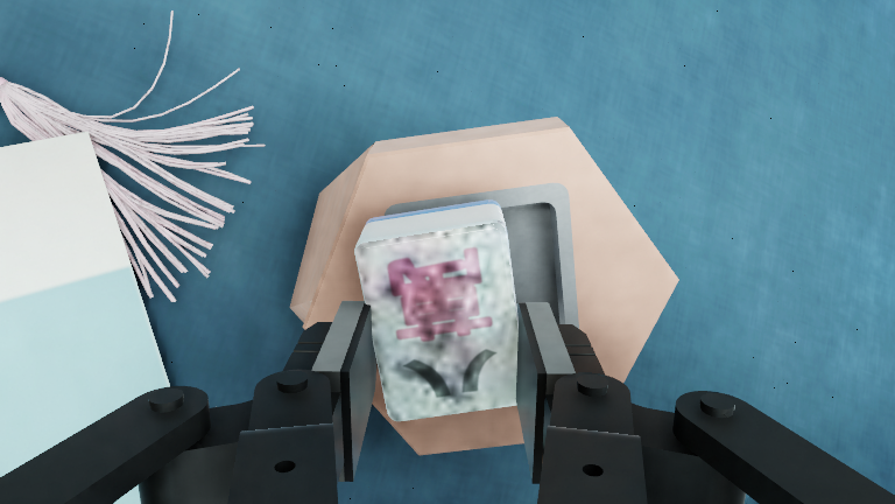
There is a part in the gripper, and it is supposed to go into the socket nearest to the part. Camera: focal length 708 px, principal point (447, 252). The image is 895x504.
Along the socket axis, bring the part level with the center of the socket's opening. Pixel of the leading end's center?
(445, 286)

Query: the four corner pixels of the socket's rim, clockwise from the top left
(398, 221), (554, 200), (571, 382), (427, 399)

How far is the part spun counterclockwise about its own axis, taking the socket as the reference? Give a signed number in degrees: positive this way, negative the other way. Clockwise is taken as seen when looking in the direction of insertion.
1

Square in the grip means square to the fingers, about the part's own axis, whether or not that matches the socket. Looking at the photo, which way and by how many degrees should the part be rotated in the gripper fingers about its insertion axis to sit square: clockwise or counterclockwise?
clockwise, 9°

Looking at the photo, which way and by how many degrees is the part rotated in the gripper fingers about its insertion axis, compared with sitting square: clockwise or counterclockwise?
counterclockwise, 9°

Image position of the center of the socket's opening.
(488, 304)

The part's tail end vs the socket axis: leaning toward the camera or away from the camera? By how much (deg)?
toward, 1°

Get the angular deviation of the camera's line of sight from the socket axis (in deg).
22°

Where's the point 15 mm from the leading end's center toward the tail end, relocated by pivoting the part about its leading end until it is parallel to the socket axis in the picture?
(444, 317)

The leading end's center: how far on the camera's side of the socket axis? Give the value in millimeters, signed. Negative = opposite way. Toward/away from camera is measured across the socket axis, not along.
5

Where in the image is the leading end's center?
(445, 293)

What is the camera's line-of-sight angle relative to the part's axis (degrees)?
20°

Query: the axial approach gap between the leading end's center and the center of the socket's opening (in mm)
5 mm

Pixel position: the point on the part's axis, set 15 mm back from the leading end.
(444, 316)
